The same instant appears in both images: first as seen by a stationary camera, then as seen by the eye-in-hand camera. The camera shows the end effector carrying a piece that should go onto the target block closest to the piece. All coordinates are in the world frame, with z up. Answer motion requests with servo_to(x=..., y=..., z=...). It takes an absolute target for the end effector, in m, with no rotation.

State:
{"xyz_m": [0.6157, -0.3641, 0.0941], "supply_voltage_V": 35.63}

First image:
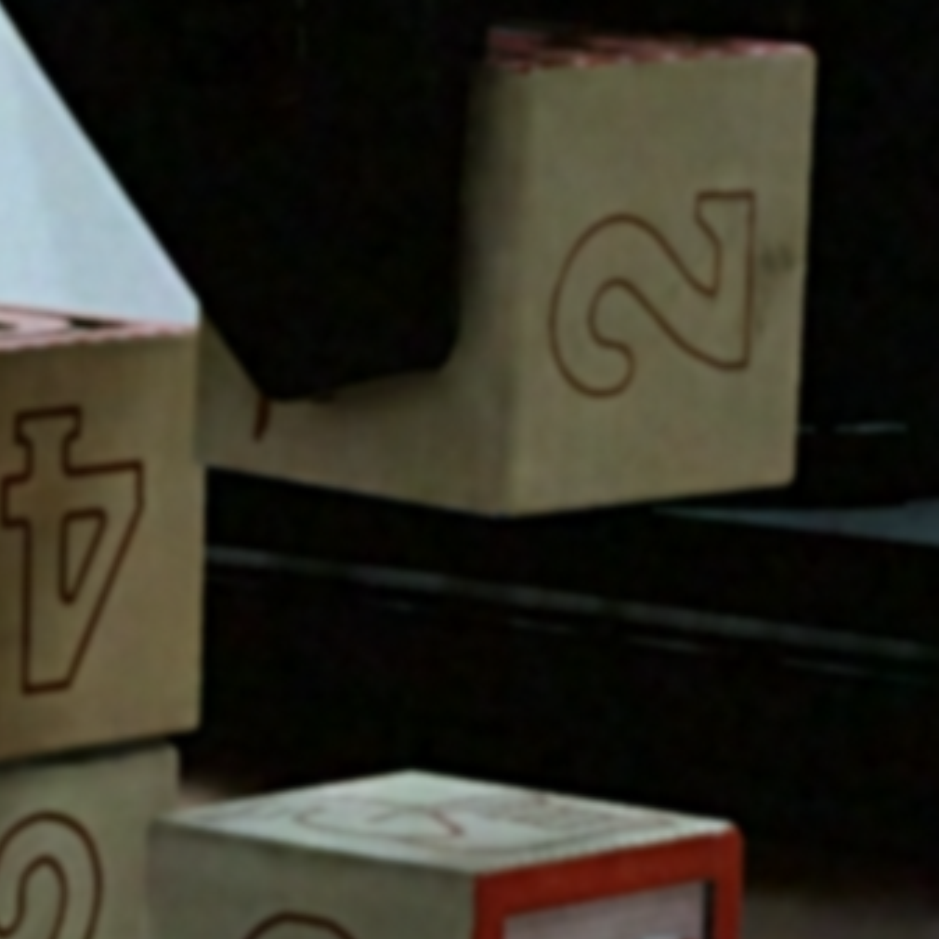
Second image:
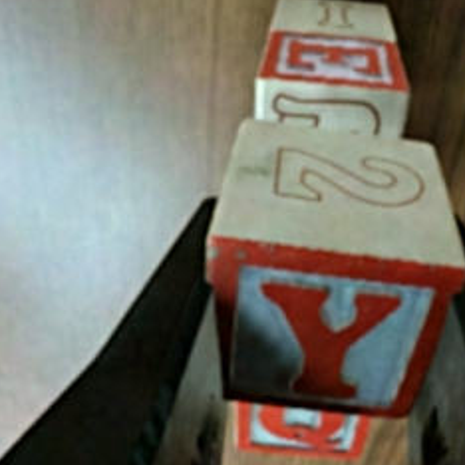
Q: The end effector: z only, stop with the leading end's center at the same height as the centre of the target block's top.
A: servo_to(x=0.6157, y=-0.3641, z=0.0700)
